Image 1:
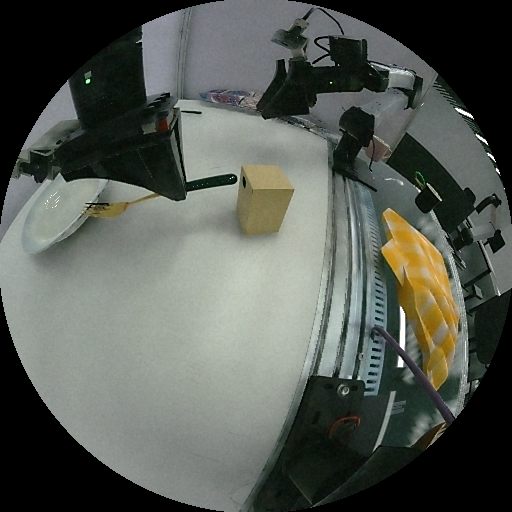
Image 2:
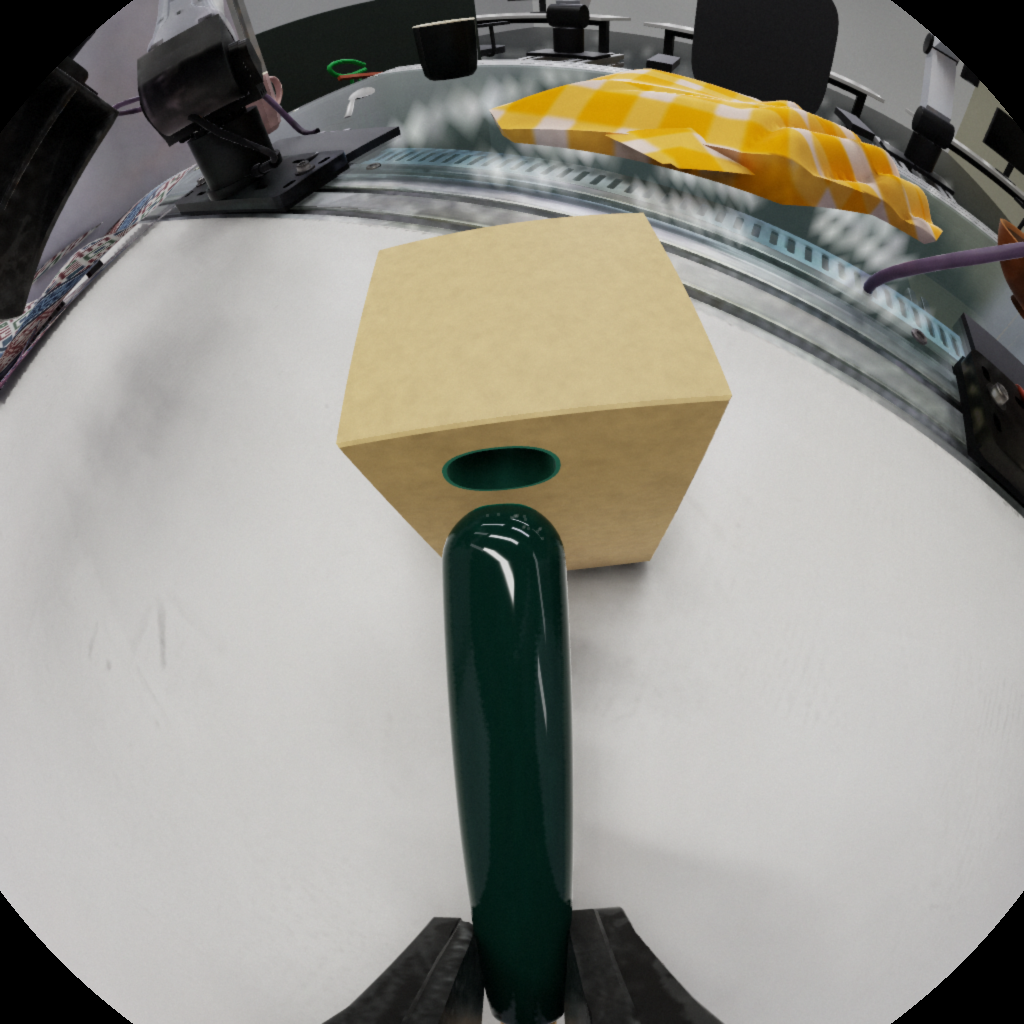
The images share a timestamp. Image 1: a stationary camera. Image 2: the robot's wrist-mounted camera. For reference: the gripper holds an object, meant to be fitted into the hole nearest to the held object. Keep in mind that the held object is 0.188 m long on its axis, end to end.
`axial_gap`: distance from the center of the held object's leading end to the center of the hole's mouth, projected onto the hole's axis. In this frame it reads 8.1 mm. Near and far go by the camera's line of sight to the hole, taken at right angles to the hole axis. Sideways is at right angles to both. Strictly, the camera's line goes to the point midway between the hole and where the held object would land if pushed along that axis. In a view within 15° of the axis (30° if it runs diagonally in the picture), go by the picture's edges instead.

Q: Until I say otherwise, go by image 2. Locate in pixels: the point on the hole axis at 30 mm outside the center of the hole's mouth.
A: (514, 695)

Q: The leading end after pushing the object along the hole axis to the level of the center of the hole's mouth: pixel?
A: (498, 448)

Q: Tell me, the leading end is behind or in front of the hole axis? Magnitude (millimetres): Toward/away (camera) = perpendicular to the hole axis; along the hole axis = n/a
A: 5.8 mm in front

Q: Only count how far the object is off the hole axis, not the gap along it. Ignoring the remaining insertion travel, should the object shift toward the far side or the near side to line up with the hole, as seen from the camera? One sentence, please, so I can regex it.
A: It should shift toward the far side.

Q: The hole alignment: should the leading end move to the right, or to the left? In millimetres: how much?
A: 0.3 mm right

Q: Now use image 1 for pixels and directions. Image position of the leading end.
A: (237, 178)

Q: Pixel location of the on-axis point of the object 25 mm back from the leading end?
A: (213, 181)

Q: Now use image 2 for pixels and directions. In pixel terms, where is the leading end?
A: (501, 506)

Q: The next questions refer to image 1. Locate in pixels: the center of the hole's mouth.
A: (244, 182)

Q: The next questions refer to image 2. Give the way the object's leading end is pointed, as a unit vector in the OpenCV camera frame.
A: [-0.04, -0.96, 0.26]

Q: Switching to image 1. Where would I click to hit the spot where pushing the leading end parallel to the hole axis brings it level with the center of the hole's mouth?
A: (244, 178)

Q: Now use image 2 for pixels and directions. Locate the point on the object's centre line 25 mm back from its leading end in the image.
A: (510, 720)

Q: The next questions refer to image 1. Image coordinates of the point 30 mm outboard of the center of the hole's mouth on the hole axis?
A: (216, 183)

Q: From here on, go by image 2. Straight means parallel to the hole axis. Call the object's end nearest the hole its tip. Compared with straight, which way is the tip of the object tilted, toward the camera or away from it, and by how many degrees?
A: Toward the camera, 8°

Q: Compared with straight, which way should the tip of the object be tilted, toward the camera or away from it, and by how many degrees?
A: Away from the camera, 8°

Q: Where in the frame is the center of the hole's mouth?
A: (501, 470)

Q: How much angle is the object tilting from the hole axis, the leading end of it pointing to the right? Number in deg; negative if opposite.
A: 1

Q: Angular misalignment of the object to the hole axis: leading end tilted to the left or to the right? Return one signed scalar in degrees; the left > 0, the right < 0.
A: -1

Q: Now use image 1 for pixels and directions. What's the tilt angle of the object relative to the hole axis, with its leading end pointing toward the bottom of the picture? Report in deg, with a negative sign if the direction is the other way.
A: -6

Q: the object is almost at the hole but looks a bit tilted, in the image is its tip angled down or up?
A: its tip is angled up.
